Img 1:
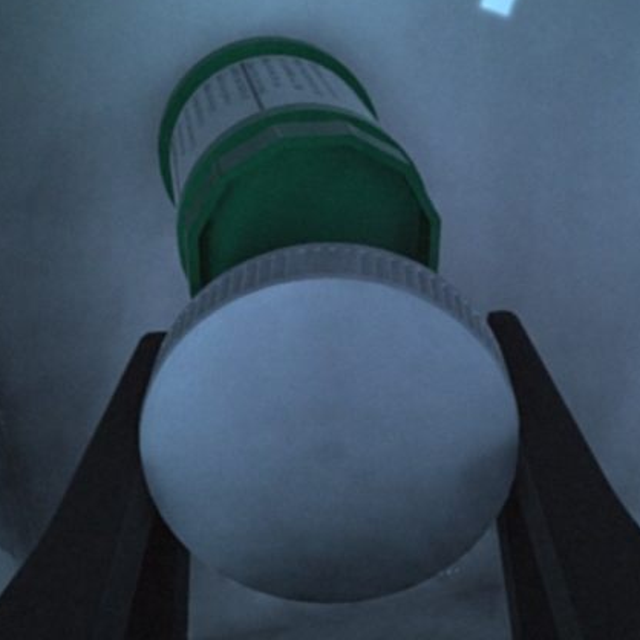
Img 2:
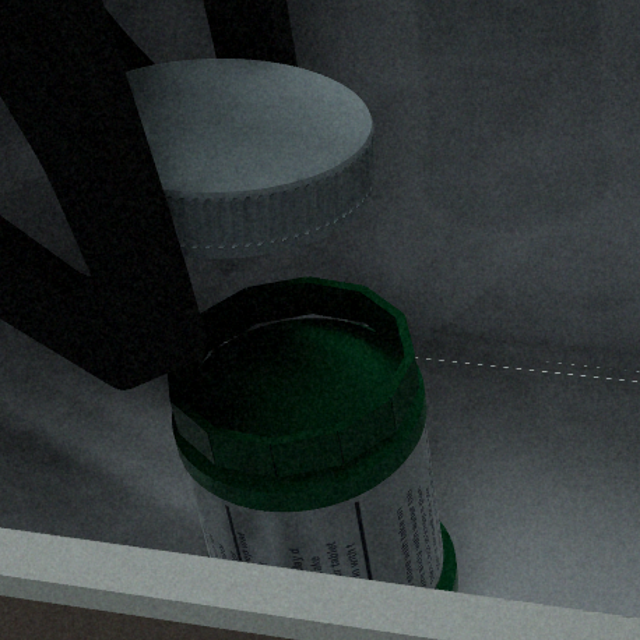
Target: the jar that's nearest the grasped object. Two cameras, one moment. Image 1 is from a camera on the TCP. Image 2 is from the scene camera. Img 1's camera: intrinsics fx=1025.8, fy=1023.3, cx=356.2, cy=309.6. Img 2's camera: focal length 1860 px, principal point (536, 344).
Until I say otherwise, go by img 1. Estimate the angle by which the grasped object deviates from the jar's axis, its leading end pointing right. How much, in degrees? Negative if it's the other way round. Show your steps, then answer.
Leading end at (330, 411)
10 mm back along its center line: (330, 457)
If it were straight, that would be at (347, 461)
The difference has a component of 15.2 px left
At about 9.48 px/mm, that's 15.2 / 9.48 = 1.6 mm
Its tail end leans asin(1.6 / 10) = 9° that way, so its leading end points right
Final answer: +9

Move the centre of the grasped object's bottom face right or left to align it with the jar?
right

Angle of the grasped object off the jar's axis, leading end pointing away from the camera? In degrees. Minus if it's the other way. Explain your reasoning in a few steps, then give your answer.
Leading end at (330, 411)
10 mm back along its center line: (330, 457)
If it were straight, that would be at (347, 461)
The difference has a component of 8.6 px toward the camera
At about 7.65 px/mm, that's 8.6 / 7.65 = 1.1 mm
Its tail end leans asin(1.1 / 10) = 6° that way, so its leading end points away from the camera
Final answer: +6

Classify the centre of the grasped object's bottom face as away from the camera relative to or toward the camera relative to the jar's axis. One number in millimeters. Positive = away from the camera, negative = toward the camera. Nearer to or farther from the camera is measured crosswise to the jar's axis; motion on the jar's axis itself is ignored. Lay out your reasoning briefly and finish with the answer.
Img 1: leading end at (330, 411), jar at (317, 258)
Img 2: leading end at (220, 182), jar at (290, 356)
Let g be the gap along the axis, d the offset away from img 1's camera, and s the offset to the right in img 1
s ≈ -5.2 mm
In img 1 it looks 16.7 mm out along the axis: 0.43 g + 0.9 d + 0.04 s = 16.7
In img 2 it looks 24.6 mm out along the axis: 0.76 g + 0.14 d - 0.64 s = 24.6
Solving: g = 26.9 mm, d = 5.9 mm
Final answer: +5.9
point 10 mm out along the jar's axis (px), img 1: (330, 290)
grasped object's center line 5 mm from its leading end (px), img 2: (218, 148)
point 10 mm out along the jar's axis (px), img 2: (279, 302)
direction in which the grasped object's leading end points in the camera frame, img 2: [-0.05, 0.84, 0.53]
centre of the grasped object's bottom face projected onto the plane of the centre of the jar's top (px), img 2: (252, 334)
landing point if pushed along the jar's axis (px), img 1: (295, 307)
